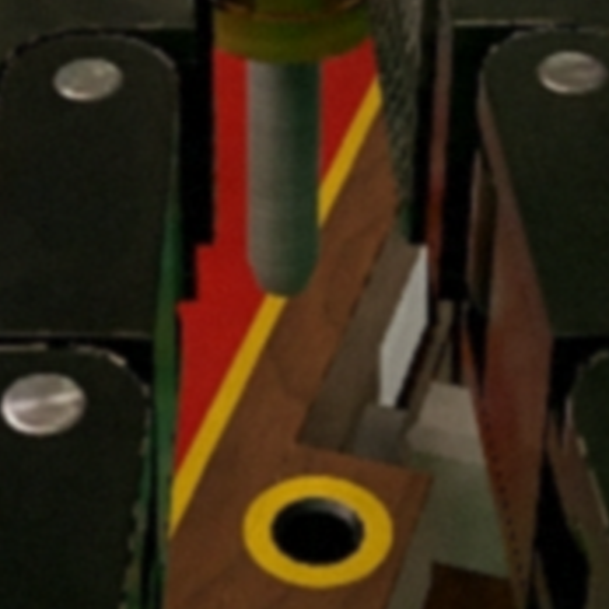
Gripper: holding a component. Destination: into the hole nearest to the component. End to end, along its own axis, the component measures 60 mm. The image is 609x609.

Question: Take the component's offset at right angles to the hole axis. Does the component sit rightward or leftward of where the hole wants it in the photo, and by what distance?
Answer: Leftward, 2.7 mm

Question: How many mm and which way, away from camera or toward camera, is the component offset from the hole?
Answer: 5.8 mm away from the camera.

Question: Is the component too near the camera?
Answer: No

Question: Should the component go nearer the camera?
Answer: Yes

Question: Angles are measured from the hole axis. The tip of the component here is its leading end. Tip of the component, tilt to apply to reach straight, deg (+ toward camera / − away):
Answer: -8°
